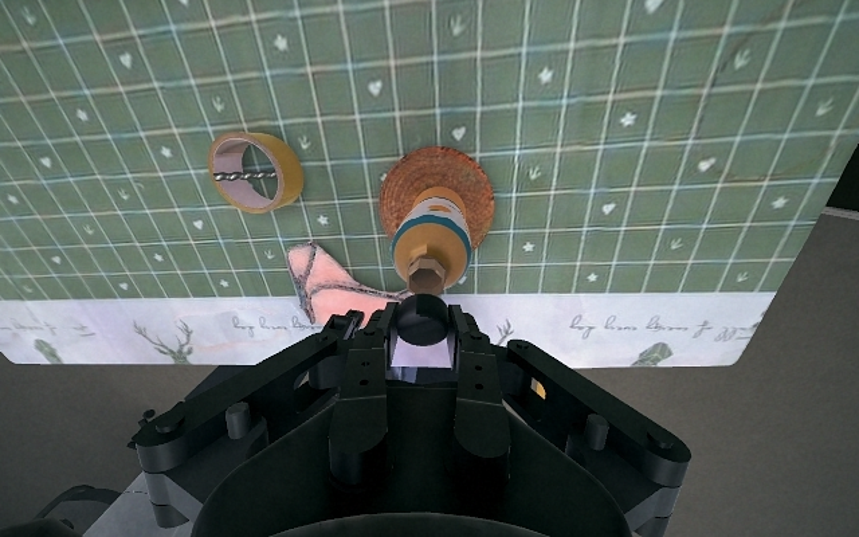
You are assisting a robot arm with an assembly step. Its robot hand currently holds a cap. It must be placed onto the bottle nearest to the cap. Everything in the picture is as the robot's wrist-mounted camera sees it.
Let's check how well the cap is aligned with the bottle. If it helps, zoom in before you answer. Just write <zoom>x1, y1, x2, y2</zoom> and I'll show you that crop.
<zoom>360, 220, 500, 360</zoom>
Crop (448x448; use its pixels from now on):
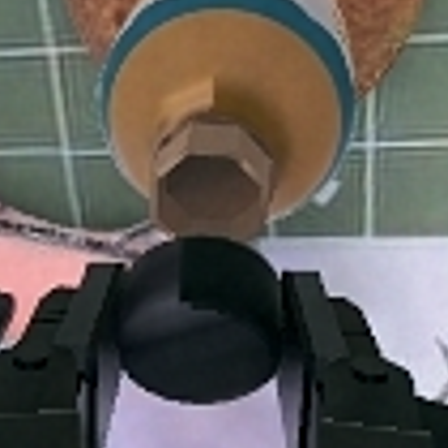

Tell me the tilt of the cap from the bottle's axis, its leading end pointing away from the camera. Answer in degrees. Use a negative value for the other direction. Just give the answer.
-15

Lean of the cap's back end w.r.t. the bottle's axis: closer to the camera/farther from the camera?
Farther

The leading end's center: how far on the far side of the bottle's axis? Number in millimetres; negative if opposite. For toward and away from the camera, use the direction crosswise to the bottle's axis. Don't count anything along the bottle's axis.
13
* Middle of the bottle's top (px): [207, 203]
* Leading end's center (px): [202, 283]
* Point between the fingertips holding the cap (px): [201, 329]
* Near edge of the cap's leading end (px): [214, 230]
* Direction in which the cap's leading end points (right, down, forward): [0.00, -0.65, 0.76]
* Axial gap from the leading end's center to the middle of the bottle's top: 8 mm
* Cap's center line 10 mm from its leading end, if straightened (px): [196, 315]
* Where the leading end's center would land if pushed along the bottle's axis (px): [206, 260]
